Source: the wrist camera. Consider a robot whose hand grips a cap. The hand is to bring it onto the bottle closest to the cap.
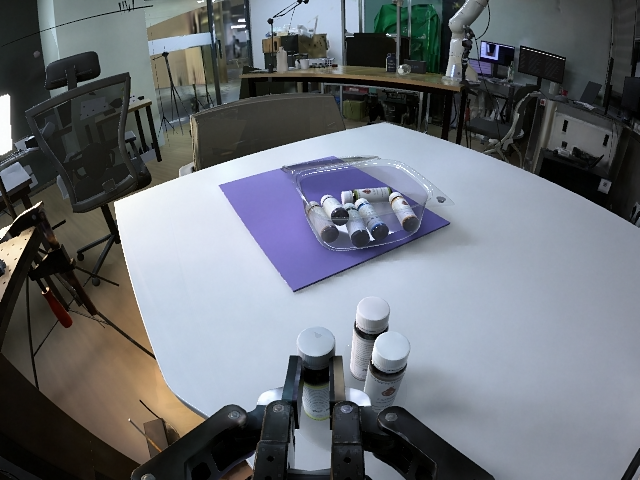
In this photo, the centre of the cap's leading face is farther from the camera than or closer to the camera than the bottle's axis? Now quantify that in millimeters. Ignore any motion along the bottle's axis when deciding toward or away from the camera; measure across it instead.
2.1 mm farther
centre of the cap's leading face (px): (316, 354)
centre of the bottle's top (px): (316, 360)
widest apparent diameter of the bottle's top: 28 px
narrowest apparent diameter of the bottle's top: 23 px
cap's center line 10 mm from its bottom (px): (316, 344)
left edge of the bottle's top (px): (302, 360)
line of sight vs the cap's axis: 33.4°
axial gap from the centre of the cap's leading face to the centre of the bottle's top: 2.8 mm
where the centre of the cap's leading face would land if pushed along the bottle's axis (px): (316, 356)
